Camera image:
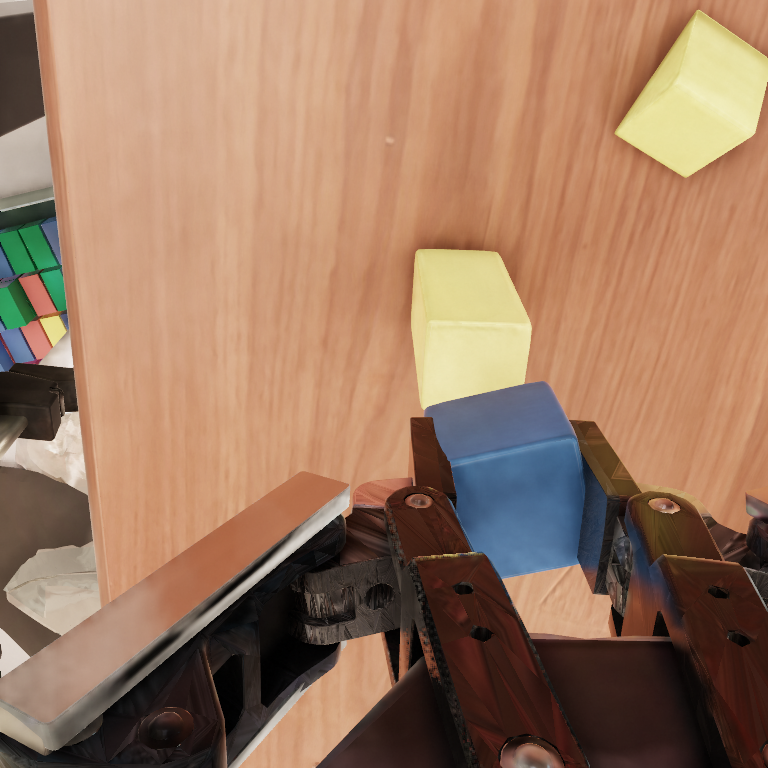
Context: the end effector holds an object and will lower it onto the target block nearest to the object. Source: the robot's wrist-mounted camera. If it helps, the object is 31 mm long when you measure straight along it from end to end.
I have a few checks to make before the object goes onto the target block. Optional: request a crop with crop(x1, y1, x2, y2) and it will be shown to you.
crop(360, 240, 690, 570)
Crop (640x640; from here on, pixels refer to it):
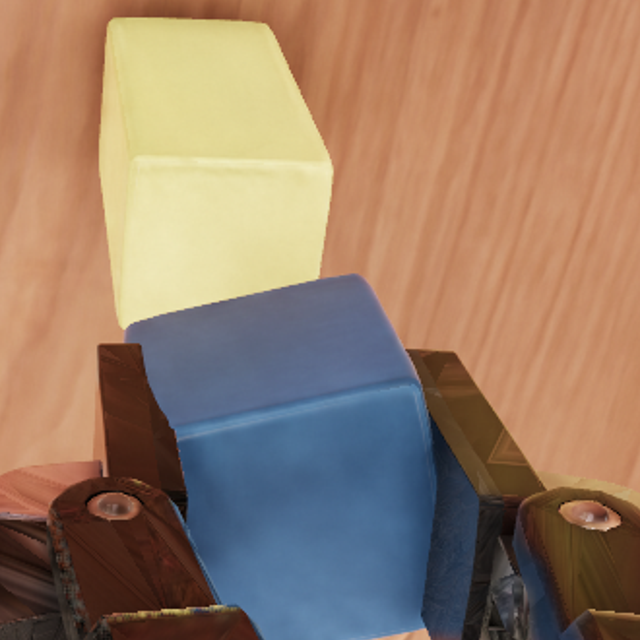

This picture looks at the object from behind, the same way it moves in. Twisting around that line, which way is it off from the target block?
Counterclockwise.

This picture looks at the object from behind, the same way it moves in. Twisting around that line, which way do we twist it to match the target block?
Clockwise.

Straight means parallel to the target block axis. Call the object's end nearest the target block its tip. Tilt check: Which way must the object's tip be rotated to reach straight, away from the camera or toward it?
The tip must be rotated 8° toward the camera.

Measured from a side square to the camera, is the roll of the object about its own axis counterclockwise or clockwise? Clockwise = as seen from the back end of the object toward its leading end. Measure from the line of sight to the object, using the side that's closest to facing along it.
Clockwise

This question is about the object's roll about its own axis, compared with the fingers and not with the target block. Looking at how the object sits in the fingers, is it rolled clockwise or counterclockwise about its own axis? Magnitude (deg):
15° counterclockwise

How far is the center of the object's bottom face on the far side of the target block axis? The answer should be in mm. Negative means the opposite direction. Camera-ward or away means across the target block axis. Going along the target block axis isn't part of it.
+2.4

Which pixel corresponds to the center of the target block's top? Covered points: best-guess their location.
(223, 253)

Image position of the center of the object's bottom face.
(261, 401)

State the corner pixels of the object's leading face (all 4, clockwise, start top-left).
(116, 317), (364, 265), (400, 481), (167, 527)

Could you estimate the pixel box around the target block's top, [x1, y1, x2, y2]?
[116, 158, 338, 341]

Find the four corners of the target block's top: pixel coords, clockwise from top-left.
(129, 158), (338, 163), (311, 341), (116, 337)

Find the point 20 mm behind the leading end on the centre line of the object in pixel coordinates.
(284, 484)

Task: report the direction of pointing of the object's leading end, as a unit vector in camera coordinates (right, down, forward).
[0.01, -0.38, 0.93]

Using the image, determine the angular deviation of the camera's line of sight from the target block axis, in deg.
30

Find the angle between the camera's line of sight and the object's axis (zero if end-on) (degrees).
28

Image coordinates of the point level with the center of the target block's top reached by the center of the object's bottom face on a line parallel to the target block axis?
(226, 267)
